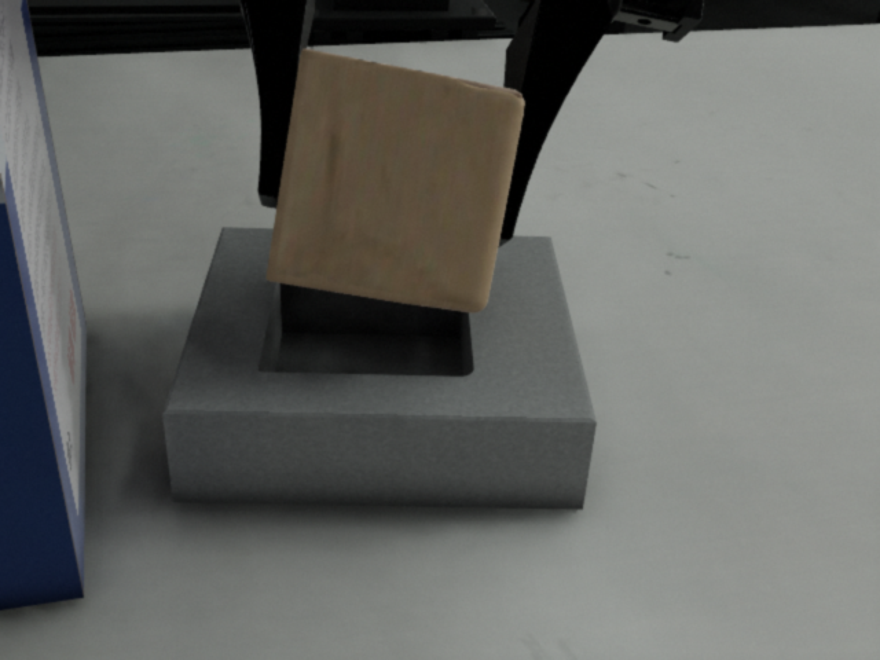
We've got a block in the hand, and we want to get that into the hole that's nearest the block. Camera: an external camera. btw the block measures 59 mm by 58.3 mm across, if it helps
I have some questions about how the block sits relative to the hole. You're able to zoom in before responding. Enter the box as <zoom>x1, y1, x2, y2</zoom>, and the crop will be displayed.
<zoom>110, 0, 640, 530</zoom>
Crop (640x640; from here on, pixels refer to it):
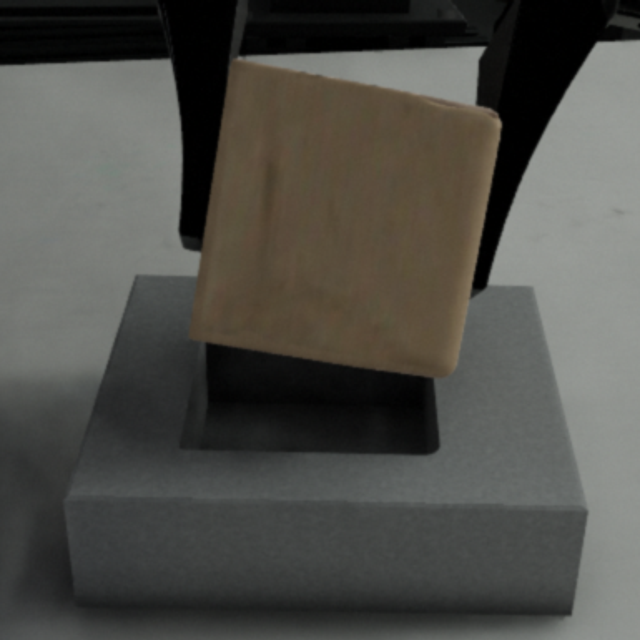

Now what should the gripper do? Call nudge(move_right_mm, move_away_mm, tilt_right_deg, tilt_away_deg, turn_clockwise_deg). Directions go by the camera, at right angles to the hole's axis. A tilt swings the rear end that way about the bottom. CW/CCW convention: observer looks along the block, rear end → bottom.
nudge(-1.2, 3.8, -9, -22, 1)

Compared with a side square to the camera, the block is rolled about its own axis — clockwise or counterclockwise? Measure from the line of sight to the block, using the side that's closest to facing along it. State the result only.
counterclockwise
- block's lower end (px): (319, 343)
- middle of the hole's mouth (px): (314, 383)
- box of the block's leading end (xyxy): [187, 309, 455, 384]
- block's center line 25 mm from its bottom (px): (337, 240)
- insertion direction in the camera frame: [-0.05, 0.84, 0.54]
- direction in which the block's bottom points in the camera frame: [-0.18, 0.97, 0.16]
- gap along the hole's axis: 14 mm
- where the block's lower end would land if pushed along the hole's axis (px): (318, 392)
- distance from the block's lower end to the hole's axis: 4 mm
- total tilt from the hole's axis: 24°
